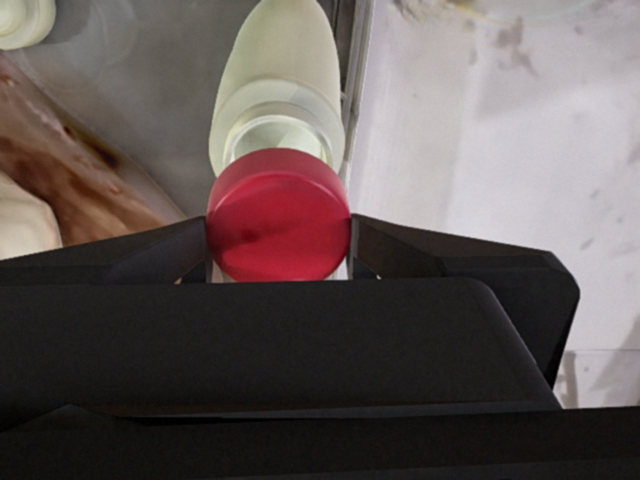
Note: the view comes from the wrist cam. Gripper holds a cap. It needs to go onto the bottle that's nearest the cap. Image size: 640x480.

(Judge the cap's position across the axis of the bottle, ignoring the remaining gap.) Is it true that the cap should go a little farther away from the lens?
No
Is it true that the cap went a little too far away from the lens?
Yes
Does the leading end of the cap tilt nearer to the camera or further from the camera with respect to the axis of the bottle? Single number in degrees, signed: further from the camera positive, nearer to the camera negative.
-9
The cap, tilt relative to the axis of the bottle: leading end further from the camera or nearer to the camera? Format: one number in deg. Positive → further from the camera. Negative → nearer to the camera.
-9
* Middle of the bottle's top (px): (278, 169)
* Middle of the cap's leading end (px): (279, 210)
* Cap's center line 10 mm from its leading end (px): (279, 231)
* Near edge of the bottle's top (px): (276, 113)
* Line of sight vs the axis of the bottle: 18 degrees
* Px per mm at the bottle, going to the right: 3.4
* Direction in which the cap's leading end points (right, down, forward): [-0.07, -0.57, 0.82]
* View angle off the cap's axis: 32 degrees
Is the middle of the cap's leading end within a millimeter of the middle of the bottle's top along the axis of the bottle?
No
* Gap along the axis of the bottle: 16.3 mm
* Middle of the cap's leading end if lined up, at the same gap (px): (279, 188)
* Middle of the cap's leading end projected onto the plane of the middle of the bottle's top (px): (278, 190)
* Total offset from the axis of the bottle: 6.5 mm
